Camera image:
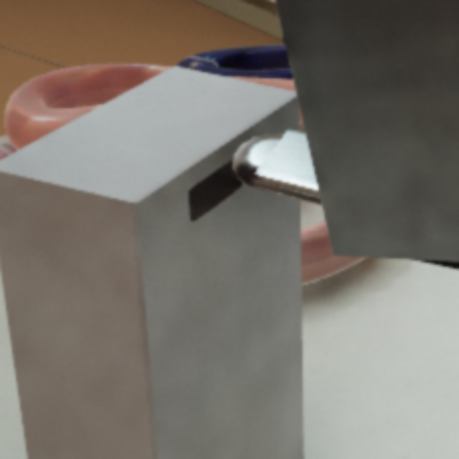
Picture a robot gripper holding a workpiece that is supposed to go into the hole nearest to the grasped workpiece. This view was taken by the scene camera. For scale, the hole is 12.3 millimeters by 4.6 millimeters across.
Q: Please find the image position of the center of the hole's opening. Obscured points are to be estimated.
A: (217, 187)
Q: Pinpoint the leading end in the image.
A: (237, 150)
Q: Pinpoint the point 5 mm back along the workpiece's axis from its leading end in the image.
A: (275, 159)
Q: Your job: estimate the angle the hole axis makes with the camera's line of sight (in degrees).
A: 62°
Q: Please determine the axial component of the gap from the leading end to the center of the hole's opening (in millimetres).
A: 2.8 mm
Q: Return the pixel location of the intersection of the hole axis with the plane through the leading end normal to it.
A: (237, 192)
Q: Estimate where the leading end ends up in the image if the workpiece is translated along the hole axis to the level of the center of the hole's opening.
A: (216, 145)
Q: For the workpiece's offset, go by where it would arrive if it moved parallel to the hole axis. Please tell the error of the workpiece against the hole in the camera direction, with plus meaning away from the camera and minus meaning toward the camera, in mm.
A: -2.3 mm
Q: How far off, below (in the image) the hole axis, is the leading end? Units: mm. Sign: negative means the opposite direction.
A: -4.9
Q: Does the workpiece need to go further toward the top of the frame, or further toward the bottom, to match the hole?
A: Further toward the bottom
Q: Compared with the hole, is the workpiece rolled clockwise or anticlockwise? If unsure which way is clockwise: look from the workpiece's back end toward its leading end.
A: Anticlockwise
